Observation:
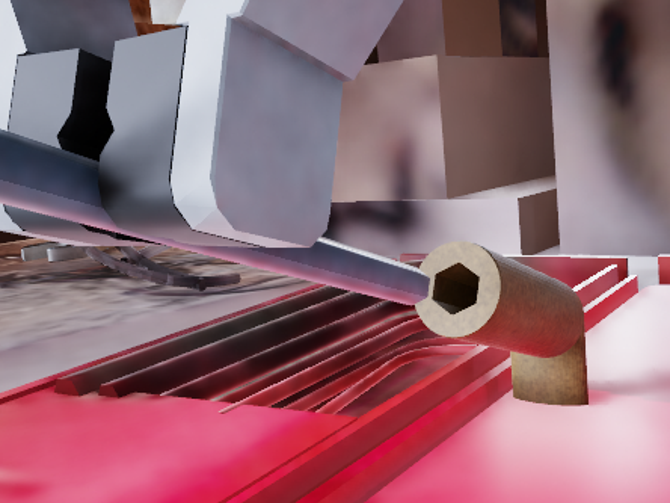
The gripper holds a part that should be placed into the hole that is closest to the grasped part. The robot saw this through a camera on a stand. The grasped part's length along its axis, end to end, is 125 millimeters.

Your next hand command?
Shift the part 2 mm up in the image. Then guide it straight in.
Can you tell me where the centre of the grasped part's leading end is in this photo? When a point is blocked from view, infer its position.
[414, 286]
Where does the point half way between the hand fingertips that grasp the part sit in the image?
[141, 250]
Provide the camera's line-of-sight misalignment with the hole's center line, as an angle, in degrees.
28
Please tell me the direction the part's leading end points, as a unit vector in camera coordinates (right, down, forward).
[0.52, 0.19, 0.84]
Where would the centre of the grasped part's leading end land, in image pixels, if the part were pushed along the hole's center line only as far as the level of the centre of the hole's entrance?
[453, 298]
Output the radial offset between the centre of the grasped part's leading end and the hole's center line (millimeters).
2
